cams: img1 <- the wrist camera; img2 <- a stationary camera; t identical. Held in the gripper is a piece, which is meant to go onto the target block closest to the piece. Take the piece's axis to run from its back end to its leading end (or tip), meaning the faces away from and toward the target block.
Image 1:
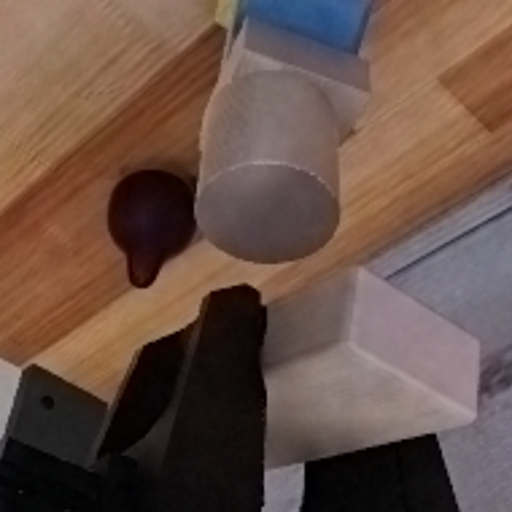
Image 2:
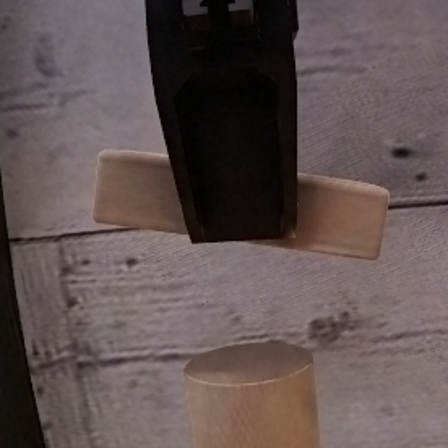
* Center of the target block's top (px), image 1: (267, 217)
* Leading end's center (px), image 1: (298, 346)
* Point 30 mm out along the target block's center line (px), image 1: (260, 337)
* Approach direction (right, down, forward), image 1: [0.04, -0.70, 0.71]
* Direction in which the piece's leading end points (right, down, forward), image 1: [0.18, -0.81, 0.56]
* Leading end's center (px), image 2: (236, 234)
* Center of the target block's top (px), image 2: (248, 360)
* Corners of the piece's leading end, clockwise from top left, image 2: (89, 223), (118, 211), (359, 243), (380, 262)
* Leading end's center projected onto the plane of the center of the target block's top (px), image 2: (248, 348)
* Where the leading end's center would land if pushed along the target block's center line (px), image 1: (300, 237)
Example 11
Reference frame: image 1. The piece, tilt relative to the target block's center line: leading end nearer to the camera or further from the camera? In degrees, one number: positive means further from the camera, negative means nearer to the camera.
-11
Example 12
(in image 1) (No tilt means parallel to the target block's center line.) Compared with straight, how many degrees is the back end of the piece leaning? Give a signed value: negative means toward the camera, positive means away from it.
+11°
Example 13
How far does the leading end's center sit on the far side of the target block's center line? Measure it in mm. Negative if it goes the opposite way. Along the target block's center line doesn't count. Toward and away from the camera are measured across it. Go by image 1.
5.5
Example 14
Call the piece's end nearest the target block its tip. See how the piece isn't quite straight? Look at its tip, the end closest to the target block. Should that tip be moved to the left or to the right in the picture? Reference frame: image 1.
Left
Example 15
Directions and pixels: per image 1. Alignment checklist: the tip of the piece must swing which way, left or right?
left
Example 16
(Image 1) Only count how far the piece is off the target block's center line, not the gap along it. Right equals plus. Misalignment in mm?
6.7 mm
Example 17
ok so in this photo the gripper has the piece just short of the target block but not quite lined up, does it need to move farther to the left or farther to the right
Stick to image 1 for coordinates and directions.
farther to the left
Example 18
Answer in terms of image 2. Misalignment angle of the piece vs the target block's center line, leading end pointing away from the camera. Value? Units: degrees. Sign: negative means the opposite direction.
0
